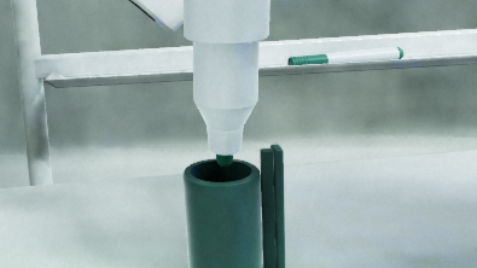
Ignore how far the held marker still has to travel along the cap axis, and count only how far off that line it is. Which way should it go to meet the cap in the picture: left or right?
Left
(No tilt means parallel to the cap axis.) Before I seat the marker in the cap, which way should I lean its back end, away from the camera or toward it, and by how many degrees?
Away from the camera, by 5 degrees.
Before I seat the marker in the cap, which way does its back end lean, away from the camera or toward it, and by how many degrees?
Toward the camera, by 5 degrees.
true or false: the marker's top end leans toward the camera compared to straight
true
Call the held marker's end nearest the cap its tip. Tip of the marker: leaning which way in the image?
Left
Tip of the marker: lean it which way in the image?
Right
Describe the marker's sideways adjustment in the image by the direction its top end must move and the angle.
Left, 2°
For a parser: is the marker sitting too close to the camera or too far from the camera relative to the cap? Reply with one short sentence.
It is too close to the camera.
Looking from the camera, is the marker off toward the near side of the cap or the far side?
Near side
